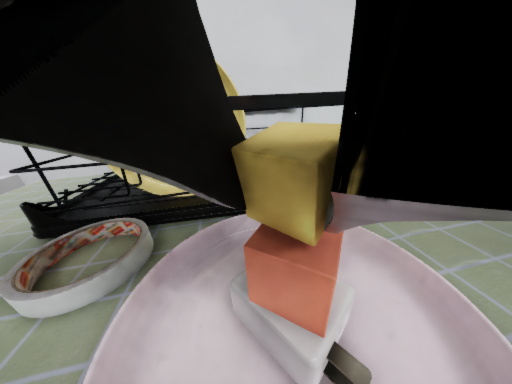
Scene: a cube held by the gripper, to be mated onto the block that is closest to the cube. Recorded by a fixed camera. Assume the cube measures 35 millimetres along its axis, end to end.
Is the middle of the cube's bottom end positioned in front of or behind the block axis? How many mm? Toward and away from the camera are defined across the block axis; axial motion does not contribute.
11 mm behind

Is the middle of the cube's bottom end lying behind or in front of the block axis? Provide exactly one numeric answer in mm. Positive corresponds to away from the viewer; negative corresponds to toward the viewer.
11

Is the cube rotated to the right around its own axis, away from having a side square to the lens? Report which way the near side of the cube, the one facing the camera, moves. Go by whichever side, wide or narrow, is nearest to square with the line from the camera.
No

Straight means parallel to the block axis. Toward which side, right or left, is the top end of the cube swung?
left

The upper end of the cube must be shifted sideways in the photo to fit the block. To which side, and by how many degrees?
Right, 4°

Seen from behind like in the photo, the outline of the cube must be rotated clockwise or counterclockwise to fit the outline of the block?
counterclockwise

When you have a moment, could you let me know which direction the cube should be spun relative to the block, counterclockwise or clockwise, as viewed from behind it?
Counterclockwise

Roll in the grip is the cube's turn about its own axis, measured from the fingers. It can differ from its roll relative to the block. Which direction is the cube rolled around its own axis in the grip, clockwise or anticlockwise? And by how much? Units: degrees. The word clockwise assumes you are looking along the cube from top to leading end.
11° clockwise

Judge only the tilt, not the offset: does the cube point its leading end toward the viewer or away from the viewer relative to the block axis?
Away

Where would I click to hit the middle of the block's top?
(297, 232)

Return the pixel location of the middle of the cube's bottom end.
(295, 207)

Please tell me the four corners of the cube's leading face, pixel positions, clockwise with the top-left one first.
(246, 216), (283, 181), (344, 197), (314, 248)

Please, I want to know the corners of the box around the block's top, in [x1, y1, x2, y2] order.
[242, 205, 345, 279]

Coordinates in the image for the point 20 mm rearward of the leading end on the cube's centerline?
(294, 170)

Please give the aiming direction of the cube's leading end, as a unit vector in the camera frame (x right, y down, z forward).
[0.16, 0.81, 0.57]

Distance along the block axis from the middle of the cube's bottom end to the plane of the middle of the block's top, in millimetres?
6 mm

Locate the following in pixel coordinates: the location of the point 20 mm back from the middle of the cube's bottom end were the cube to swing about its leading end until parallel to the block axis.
(297, 167)
